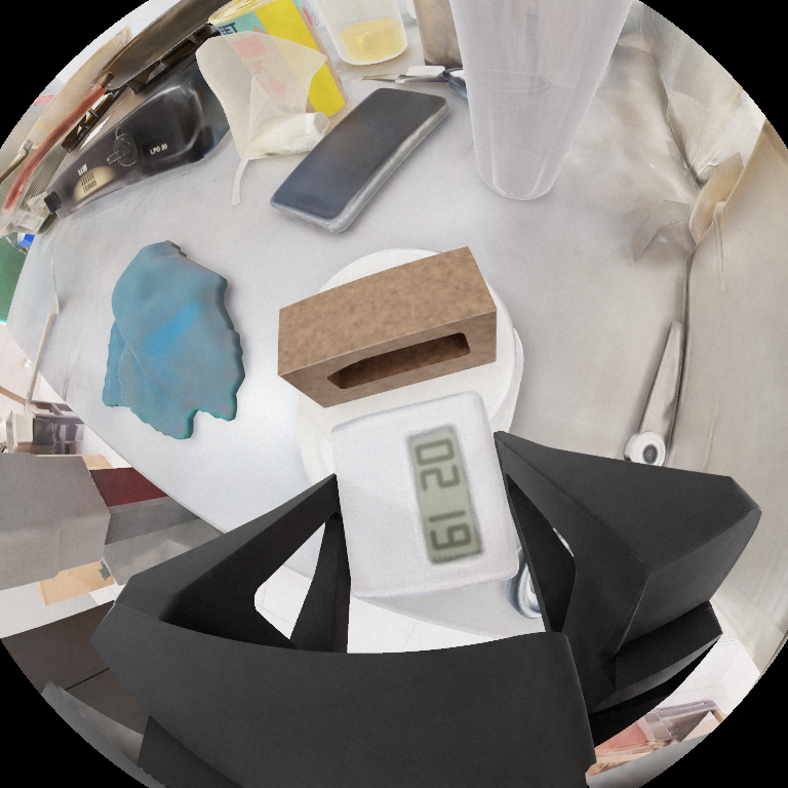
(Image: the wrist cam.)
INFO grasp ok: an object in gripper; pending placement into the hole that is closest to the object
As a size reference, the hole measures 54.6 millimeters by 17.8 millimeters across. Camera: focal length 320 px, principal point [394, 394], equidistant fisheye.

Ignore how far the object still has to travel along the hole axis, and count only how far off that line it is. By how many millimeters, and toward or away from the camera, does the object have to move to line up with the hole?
2 mm away from the camera.
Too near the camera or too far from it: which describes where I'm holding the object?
Too near the camera.
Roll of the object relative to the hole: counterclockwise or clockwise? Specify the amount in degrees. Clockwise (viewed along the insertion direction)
1 degree clockwise
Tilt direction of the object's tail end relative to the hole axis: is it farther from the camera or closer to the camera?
farther
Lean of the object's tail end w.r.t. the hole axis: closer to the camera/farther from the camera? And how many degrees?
4 degrees farther
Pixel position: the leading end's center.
[405, 411]
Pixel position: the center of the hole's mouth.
[397, 362]
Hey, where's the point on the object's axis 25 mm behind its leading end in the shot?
[418, 484]
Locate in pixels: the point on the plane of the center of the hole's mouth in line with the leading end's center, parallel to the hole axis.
[395, 360]
